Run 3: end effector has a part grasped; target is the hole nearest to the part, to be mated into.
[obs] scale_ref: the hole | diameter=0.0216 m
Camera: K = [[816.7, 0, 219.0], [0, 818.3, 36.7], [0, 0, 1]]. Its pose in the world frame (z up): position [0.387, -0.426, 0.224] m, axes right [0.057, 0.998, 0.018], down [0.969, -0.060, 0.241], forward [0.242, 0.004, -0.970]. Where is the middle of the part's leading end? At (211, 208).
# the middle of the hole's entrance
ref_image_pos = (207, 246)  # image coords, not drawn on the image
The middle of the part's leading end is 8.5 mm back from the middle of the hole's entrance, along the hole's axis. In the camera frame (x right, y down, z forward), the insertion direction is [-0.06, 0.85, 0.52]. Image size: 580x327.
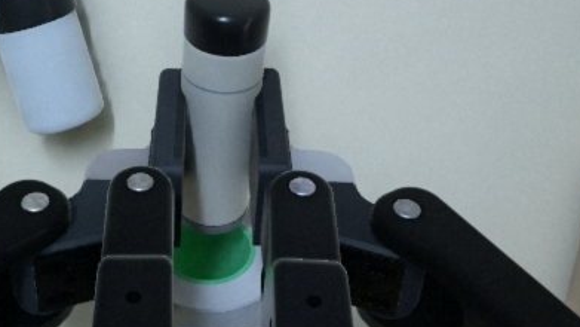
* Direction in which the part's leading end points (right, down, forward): [-0.07, 0.84, 0.53]
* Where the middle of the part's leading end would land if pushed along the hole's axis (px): (209, 233)
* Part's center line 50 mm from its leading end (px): (225, 37)
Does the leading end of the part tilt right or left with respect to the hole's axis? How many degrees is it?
0°
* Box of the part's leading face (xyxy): [174, 183, 247, 235]
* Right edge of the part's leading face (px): (247, 211)
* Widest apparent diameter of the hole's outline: 87 px
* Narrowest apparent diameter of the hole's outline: 64 px
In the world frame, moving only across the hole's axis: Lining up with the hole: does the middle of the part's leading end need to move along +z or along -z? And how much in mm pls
+z, 4.2 mm
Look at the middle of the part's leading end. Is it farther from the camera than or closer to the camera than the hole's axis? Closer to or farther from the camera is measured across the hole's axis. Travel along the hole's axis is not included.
Farther
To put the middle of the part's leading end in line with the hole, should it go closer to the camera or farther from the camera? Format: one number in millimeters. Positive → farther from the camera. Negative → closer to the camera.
-4.5
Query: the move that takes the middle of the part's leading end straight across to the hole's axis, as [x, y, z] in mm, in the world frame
[1.3, -0.6, 4.2]
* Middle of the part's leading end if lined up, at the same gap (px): (208, 221)
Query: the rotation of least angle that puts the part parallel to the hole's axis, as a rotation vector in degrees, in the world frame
[0, -1, 0]
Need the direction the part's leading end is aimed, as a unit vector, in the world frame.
[0.94, -0.11, -0.31]
